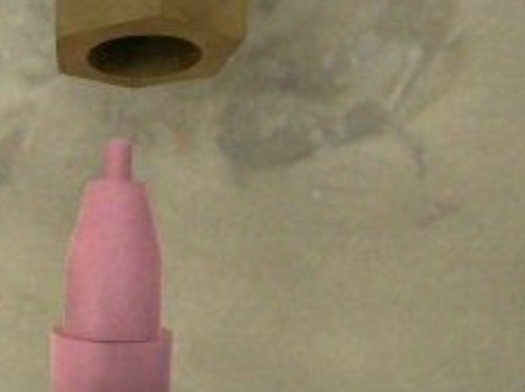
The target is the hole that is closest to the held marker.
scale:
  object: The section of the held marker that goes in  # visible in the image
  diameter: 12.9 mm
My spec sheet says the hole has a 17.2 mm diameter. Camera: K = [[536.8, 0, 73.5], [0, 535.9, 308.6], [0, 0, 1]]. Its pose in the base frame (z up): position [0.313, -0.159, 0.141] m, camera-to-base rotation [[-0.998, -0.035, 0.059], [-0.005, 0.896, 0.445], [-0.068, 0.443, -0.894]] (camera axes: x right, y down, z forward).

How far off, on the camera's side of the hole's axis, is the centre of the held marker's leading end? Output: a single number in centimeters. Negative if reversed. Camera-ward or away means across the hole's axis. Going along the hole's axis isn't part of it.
-0.3
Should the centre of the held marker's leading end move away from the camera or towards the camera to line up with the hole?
Towards
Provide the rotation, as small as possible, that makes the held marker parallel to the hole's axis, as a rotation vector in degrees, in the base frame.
[3, 0, 0]
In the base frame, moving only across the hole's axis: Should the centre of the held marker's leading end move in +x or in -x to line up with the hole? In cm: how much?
-x, 0.3 cm
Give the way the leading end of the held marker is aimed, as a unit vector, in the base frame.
[0.01, -0.95, -0.31]
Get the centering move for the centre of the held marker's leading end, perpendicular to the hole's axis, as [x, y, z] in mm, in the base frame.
[-3.4, -1.1, 2.7]
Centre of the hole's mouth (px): (143, 58)
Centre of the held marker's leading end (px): (118, 137)
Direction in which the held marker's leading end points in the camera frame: [0.02, -0.99, -0.15]
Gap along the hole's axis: 1.1 cm
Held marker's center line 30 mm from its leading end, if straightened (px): (113, 326)
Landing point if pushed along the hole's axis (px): (119, 65)
